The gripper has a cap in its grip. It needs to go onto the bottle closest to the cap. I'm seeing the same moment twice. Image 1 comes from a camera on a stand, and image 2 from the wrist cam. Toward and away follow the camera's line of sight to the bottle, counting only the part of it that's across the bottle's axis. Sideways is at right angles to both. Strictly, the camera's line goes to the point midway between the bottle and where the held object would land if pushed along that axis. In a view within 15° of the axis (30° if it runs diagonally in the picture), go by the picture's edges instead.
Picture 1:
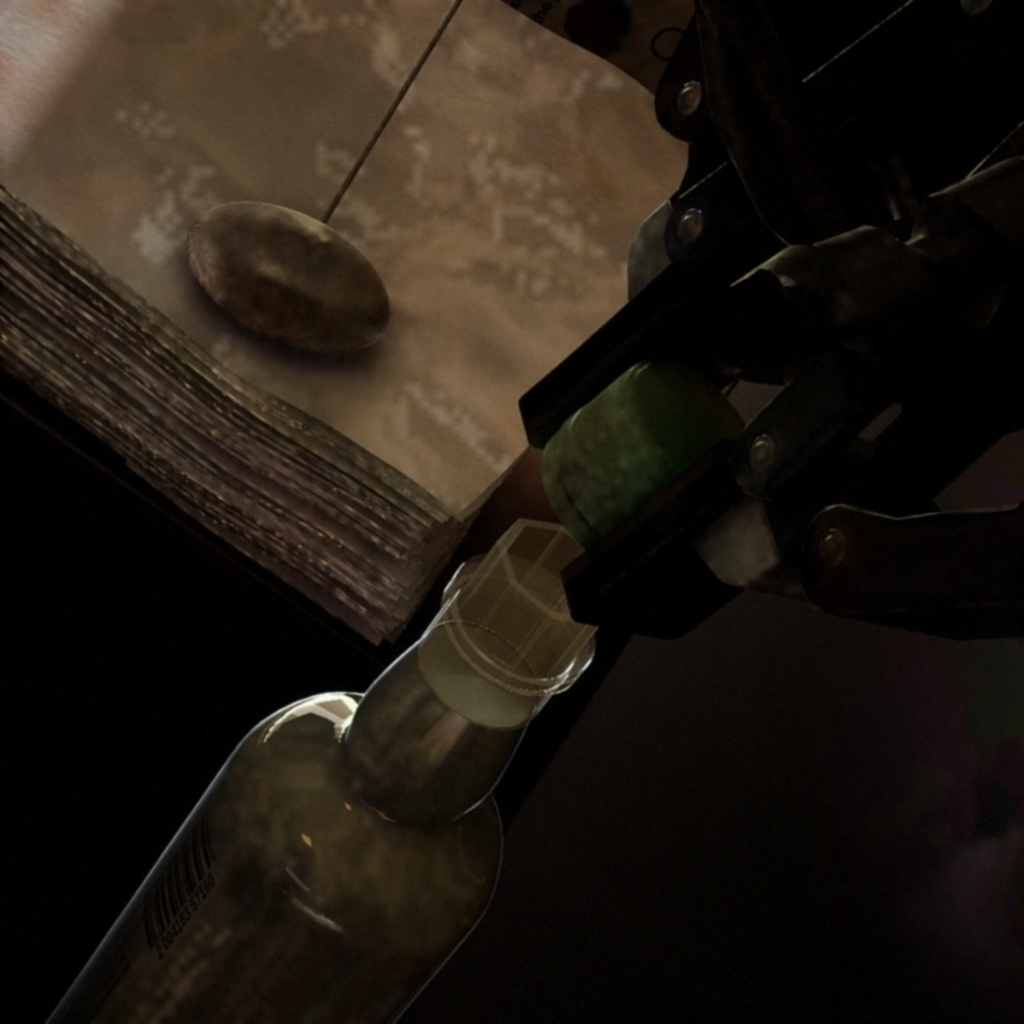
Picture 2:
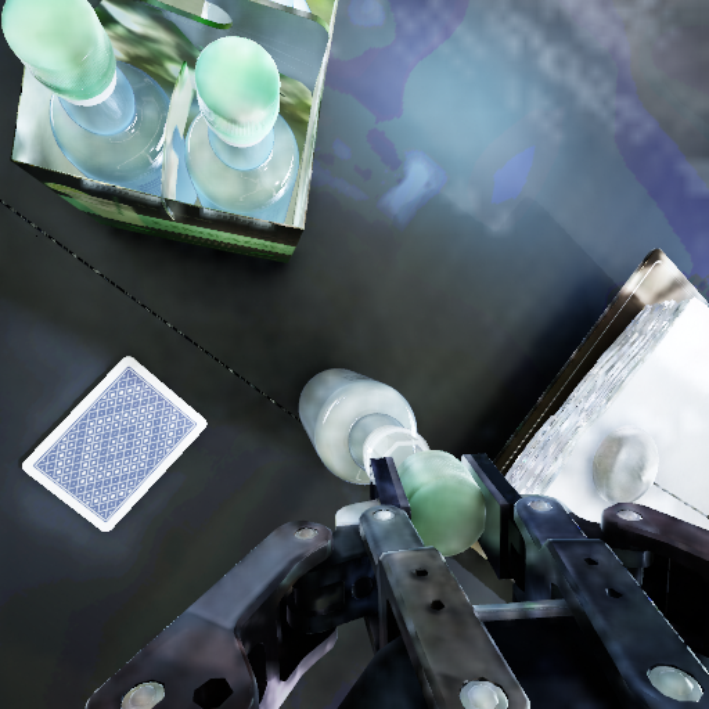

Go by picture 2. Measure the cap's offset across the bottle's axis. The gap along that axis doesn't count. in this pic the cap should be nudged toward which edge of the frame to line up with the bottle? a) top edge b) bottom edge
a
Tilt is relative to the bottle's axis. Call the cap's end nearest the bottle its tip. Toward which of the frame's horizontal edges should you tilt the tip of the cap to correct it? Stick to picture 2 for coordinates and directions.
Toward the bottom edge
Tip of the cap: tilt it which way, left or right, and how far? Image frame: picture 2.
7° to the left
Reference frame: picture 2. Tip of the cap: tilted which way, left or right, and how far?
7° to the right
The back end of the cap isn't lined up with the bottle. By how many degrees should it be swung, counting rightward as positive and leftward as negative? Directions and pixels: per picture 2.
+7°
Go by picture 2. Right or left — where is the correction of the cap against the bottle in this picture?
Left
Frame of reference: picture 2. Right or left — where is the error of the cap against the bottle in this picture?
Right
